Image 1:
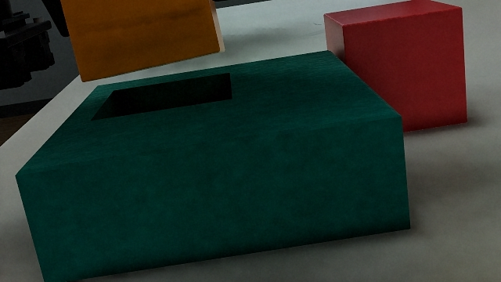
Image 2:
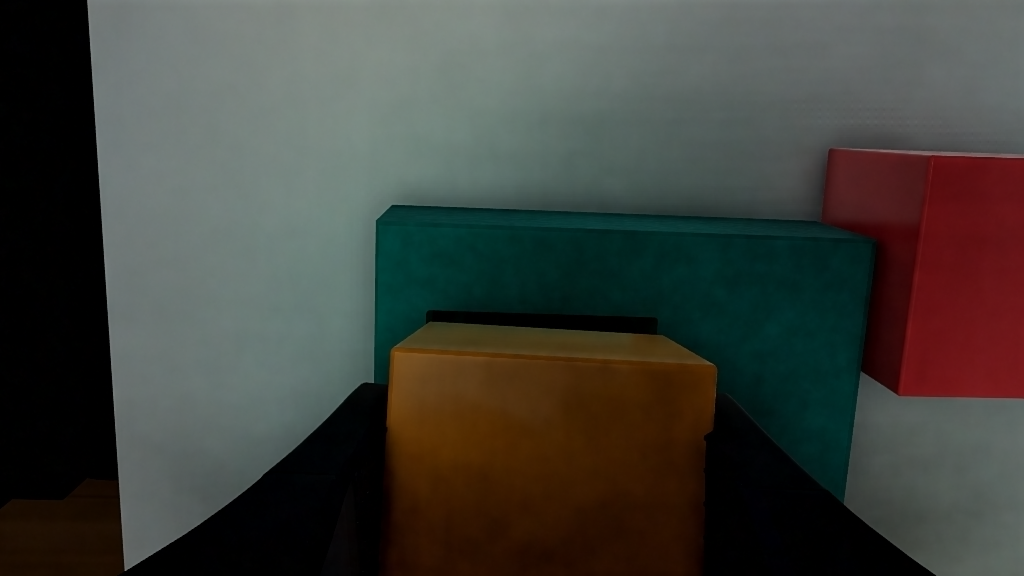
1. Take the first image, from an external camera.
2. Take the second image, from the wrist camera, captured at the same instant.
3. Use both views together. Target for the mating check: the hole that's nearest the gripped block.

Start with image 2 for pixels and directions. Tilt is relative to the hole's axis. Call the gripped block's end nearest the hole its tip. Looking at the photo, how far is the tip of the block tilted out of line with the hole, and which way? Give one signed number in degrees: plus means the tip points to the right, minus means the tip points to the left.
2°
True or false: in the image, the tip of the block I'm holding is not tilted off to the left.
True
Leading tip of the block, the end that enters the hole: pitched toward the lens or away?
Away
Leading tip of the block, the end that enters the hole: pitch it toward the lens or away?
Toward the lens
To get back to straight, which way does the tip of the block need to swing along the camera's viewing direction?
Toward the camera
